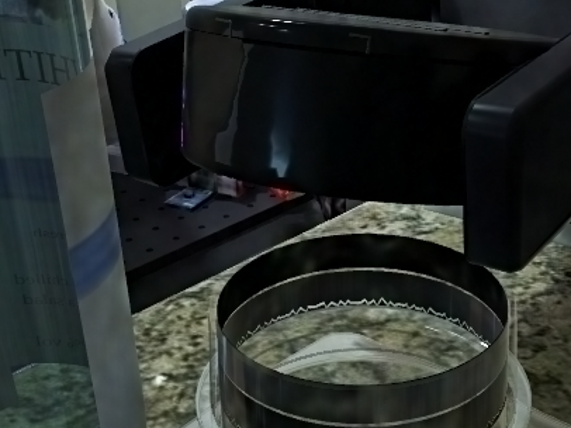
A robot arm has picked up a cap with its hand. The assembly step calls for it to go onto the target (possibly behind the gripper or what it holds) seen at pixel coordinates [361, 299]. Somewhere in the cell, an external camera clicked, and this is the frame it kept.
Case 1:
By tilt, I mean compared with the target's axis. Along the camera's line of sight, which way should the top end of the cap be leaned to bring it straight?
Toward the camera

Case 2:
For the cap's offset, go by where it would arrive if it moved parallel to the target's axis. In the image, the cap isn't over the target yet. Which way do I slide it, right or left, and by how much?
Left, 1 mm

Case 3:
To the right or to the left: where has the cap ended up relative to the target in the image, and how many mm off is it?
To the right, 1 mm

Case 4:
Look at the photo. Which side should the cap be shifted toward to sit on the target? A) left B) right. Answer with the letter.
A

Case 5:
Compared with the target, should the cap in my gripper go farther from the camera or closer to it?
It should go closer to the camera.

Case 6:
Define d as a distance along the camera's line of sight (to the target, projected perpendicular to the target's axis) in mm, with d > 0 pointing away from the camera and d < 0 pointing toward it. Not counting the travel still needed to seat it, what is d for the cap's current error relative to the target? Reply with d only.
2

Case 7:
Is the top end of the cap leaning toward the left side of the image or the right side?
Right side

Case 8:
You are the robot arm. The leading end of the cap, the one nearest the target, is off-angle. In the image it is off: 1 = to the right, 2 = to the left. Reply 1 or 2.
2
